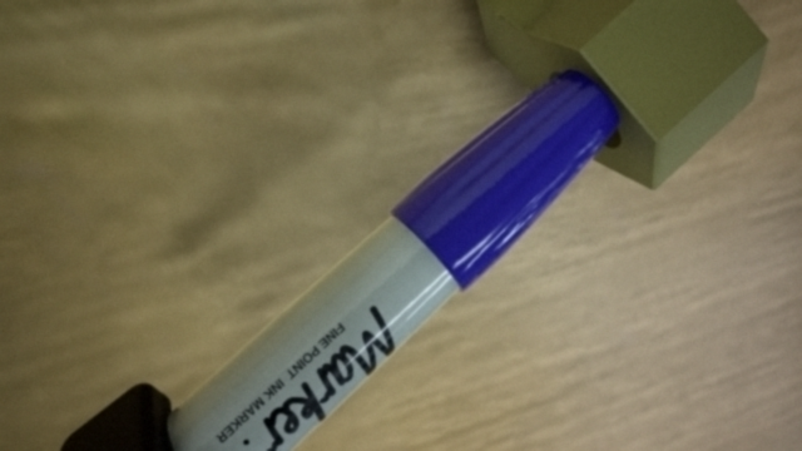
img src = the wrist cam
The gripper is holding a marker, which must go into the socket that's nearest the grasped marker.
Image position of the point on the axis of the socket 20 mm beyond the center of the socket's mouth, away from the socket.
(513, 174)
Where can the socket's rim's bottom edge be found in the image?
(618, 147)
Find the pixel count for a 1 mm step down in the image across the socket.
4.8
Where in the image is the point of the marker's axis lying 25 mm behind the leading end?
(498, 184)
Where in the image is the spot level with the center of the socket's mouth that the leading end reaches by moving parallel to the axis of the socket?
(594, 96)
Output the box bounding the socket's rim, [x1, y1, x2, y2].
[549, 71, 621, 148]
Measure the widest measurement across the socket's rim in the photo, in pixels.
100
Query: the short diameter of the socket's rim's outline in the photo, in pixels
33
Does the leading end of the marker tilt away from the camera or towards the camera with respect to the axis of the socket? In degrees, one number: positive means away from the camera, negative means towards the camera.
1.4
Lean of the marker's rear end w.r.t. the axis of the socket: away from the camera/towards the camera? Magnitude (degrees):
1.4° towards
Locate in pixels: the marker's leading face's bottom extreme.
(618, 127)
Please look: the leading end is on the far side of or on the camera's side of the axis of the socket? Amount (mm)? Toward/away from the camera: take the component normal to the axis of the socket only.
10.2 mm to the camera's side
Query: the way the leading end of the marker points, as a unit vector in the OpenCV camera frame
[0.73, -0.67, 0.10]
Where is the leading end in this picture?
(591, 98)
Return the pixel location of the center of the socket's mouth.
(584, 110)
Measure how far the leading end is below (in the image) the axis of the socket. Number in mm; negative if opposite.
-0.8
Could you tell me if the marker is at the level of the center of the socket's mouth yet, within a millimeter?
yes
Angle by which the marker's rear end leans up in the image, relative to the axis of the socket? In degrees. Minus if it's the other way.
-0.7
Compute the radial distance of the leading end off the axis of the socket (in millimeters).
10.2
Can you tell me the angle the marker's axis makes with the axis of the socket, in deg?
1.6
